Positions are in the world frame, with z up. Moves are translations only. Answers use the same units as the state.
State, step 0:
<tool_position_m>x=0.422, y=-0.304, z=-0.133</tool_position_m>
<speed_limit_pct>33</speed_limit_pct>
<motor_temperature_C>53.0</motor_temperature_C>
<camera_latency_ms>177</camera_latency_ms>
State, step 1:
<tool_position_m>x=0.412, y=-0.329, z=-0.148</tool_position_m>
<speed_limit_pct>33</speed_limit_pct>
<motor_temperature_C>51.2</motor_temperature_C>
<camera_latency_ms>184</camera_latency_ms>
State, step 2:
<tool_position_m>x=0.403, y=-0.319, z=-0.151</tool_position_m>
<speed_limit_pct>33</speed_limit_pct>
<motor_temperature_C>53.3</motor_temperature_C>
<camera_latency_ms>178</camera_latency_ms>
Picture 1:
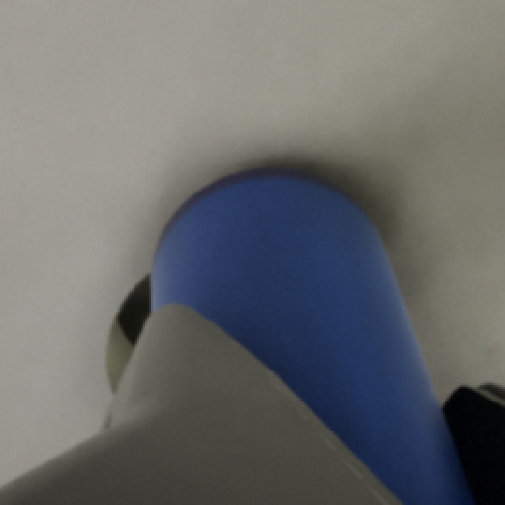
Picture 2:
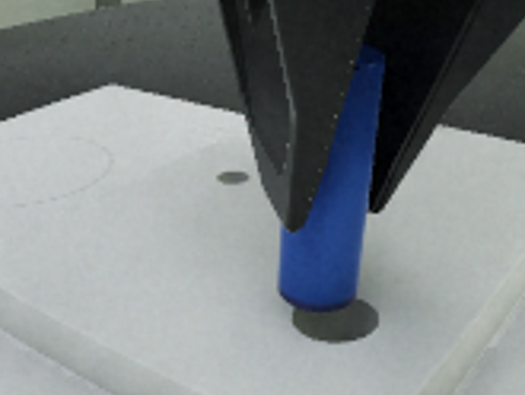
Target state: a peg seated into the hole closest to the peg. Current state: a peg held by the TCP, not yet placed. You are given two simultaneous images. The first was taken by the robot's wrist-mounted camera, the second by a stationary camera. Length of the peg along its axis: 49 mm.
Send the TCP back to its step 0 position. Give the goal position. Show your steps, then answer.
Now at x=0.403, y=-0.319, z=-0.151
Move by x=0.019, y=0.015, z=0.018
x: 0.403 + 0.019 = 0.422
y: -0.319 + 0.015 = -0.304
z: -0.151 + 0.018 = -0.133
Final answer: x=0.422, y=-0.304, z=-0.133
